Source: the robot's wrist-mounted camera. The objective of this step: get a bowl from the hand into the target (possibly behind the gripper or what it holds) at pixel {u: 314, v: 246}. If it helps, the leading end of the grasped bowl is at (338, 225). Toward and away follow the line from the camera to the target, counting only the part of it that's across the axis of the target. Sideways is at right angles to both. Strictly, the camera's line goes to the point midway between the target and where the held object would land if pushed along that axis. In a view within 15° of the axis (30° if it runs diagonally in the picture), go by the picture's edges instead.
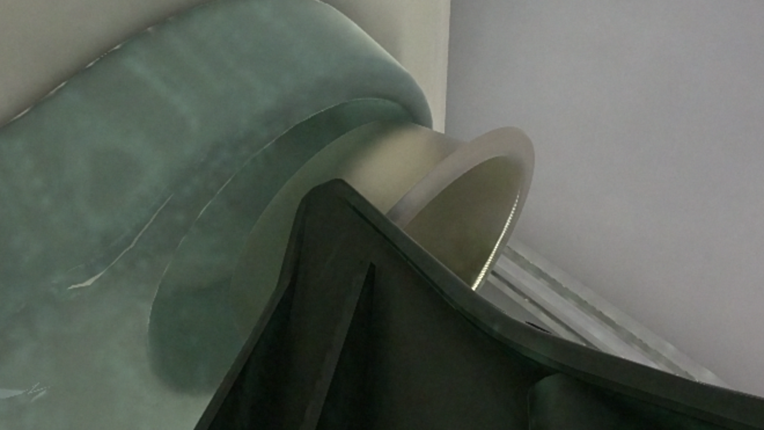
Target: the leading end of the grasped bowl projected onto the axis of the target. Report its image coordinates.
(318, 250)

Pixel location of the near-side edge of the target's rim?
(229, 179)

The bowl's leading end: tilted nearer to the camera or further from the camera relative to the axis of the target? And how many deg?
nearer, 1.1°

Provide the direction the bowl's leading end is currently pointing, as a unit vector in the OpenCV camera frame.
[-0.74, -0.47, 0.49]

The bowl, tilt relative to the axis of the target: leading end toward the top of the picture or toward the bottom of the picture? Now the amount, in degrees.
up, 1.1°

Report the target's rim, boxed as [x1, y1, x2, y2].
[146, 99, 422, 395]

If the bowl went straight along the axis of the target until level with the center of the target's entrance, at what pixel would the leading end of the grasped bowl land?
(334, 221)

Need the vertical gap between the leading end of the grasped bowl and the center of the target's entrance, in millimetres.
2.3 mm
